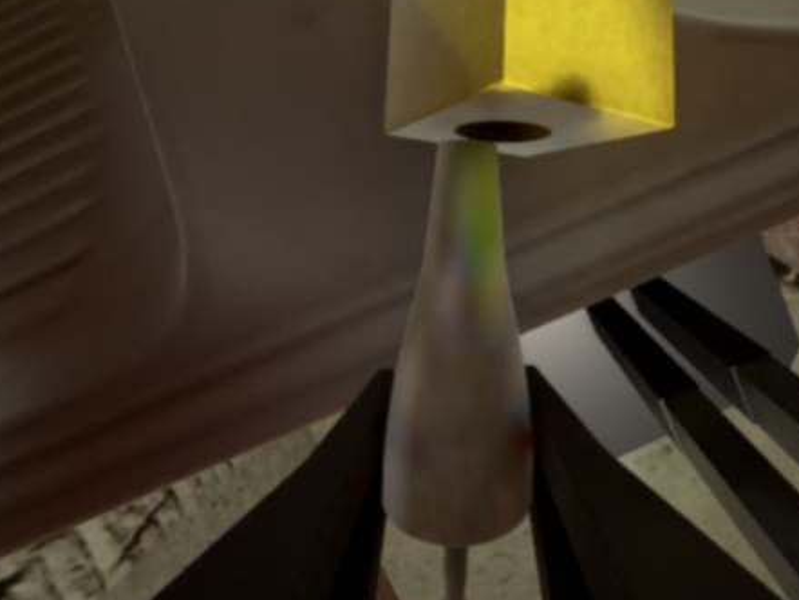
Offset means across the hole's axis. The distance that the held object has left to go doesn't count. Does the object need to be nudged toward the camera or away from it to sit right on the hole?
Away from it

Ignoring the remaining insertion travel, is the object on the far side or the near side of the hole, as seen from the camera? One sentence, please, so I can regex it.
It is on the near side.

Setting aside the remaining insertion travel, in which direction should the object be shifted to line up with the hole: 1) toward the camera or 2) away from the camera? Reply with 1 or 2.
2

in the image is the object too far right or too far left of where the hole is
too far left

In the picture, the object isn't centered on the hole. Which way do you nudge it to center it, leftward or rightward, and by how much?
Rightward, 7 mm

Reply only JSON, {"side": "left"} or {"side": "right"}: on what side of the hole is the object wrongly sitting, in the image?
{"side": "left"}

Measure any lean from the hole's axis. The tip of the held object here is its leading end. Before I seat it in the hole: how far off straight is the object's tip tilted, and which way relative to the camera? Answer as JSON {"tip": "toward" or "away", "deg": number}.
{"tip": "toward", "deg": 5.3}

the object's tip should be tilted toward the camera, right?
no
